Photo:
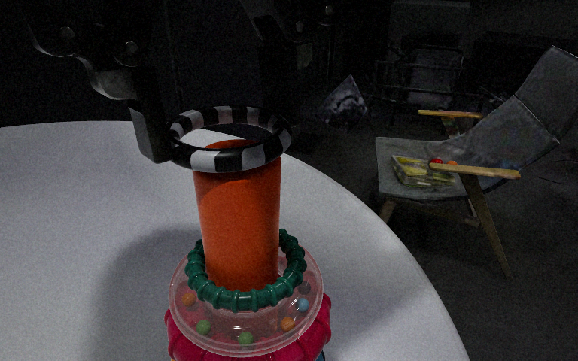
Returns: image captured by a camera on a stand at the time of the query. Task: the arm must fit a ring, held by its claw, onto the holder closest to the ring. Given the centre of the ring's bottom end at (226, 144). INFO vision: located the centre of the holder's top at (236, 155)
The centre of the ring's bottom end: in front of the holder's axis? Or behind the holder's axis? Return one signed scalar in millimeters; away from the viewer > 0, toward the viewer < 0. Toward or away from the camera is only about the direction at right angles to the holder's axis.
8
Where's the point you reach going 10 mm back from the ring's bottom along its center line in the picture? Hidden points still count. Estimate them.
(225, 124)
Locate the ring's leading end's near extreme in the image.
(228, 175)
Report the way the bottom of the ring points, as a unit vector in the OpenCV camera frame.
[-0.01, 0.86, 0.52]
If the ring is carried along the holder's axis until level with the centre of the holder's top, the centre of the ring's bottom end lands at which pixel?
(226, 147)
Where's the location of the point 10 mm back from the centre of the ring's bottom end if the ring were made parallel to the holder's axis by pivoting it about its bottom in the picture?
(225, 124)
